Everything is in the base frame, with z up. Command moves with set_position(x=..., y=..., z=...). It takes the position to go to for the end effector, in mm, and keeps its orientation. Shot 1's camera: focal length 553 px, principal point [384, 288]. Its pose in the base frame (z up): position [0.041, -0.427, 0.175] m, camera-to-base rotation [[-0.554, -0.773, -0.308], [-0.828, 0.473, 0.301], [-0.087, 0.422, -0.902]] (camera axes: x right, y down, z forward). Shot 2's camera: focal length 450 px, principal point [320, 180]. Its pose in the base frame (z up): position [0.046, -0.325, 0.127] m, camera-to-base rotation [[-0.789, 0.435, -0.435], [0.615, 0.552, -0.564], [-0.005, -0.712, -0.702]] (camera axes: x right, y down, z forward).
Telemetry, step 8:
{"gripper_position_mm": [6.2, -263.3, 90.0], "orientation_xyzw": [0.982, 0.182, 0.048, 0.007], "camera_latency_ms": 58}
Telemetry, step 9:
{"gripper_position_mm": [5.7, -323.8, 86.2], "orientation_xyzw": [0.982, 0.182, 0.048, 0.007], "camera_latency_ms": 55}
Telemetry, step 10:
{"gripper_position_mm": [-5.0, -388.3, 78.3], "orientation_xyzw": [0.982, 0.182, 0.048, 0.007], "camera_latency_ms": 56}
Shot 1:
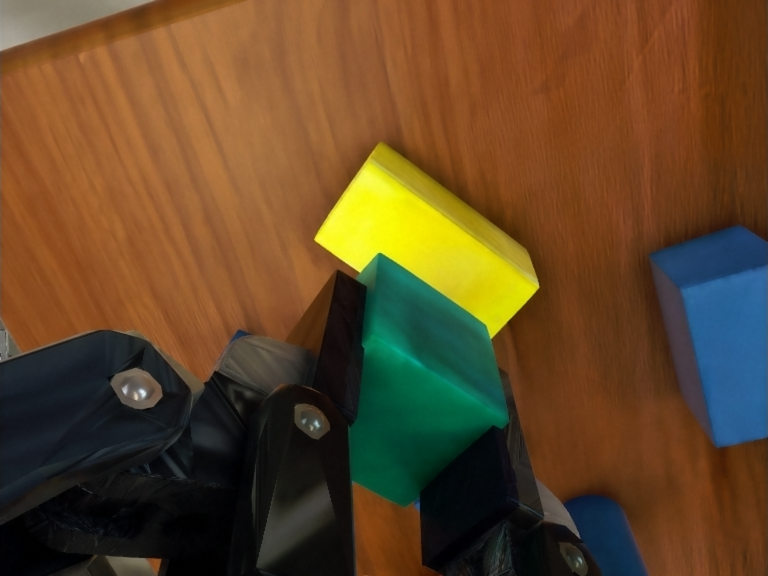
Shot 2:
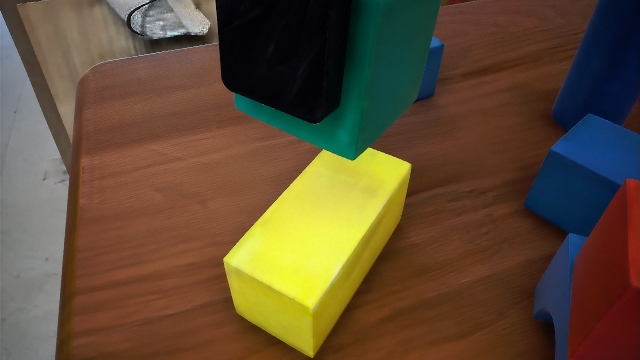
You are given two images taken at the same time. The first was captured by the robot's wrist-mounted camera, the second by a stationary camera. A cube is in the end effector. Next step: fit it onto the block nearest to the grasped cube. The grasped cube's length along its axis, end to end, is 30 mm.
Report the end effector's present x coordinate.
-5.0
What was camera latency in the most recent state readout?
56 ms
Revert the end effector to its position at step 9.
set_position(x=5.7, y=-323.8, z=86.2)
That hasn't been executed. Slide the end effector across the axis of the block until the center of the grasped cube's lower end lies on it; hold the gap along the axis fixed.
set_position(x=-8.8, y=-393.8, z=78.3)
